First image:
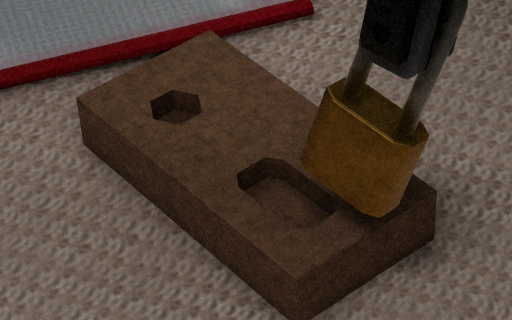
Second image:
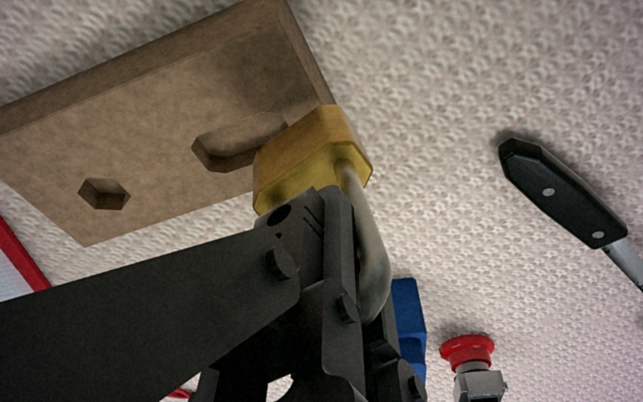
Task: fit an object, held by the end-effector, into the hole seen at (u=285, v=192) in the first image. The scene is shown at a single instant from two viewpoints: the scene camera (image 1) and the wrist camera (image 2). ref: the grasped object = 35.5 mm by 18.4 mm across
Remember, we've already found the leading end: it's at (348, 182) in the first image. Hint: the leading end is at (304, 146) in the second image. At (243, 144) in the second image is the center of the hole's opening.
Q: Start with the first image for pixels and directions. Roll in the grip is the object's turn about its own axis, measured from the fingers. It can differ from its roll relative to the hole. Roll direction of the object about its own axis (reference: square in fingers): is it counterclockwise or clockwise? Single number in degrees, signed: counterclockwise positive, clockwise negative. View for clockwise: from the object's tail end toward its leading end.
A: 1
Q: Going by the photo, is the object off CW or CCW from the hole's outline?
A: It's off 11° CCW.
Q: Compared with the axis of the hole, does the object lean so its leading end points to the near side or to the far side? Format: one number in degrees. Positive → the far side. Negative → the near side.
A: -3
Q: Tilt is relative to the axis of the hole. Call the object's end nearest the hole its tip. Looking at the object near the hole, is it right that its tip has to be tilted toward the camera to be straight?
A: No
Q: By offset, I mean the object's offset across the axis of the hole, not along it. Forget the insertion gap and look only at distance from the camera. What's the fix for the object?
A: Move it away from the camera.
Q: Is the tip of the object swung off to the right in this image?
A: No.
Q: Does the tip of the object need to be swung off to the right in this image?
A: Yes.
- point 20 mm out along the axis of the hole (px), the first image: (284, 149)
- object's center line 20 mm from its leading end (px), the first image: (366, 137)
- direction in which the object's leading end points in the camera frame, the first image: [-0.27, 0.75, 0.61]
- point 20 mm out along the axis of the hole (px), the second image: (240, 180)
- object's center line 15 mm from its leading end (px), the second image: (308, 165)
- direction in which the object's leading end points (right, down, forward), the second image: [-0.10, -0.49, 0.87]
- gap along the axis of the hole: 19.8 mm
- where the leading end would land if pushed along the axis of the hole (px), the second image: (302, 110)
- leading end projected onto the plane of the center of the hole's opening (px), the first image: (347, 225)
